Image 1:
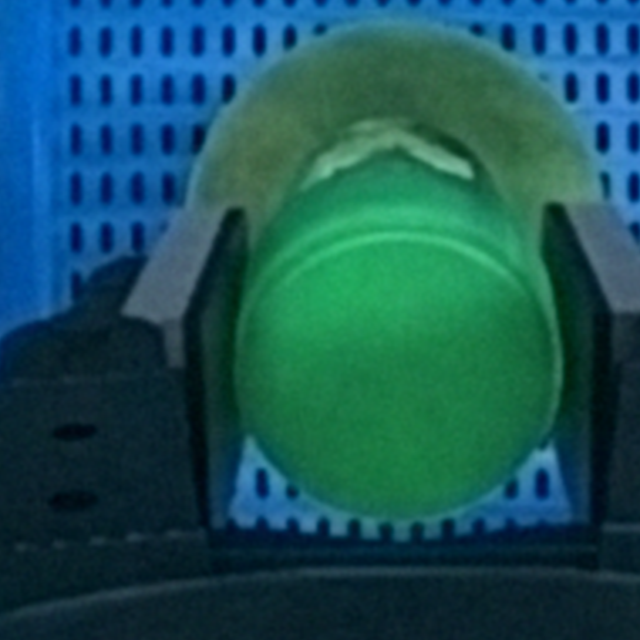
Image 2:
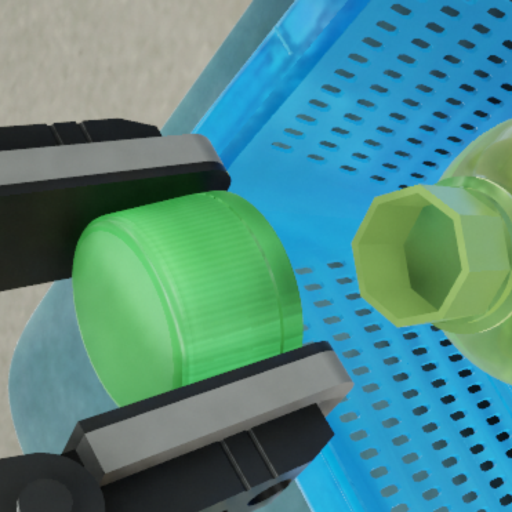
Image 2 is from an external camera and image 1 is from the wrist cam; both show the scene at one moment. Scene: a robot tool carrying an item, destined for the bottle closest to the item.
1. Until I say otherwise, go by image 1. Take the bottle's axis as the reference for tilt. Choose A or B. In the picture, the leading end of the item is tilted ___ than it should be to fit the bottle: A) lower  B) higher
B

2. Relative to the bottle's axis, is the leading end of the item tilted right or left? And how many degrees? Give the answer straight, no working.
2° left

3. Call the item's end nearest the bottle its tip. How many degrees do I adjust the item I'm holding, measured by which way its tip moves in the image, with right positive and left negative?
2°

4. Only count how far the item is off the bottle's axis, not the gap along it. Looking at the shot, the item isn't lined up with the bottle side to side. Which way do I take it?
Left

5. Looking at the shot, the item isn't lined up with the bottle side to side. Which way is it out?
Right

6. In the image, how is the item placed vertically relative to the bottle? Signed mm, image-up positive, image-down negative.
-7.2 mm

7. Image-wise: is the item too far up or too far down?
Too far down
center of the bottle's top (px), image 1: (390, 234)
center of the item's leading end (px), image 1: (395, 310)
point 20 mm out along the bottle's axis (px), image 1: (387, 236)
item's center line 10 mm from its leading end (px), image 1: (396, 345)
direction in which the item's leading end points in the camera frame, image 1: [0.00, -0.27, 0.96]
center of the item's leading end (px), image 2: (238, 295)
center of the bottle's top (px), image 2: (407, 257)
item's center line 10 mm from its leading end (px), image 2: (177, 311)
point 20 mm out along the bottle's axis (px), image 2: (335, 258)
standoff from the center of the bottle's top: 35.7 mm
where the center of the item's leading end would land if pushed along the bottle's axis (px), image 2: (383, 285)
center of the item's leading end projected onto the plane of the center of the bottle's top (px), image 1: (398, 294)

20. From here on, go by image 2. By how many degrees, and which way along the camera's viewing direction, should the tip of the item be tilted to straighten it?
12° away from the camera

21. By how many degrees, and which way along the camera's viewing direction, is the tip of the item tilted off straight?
12° toward the camera
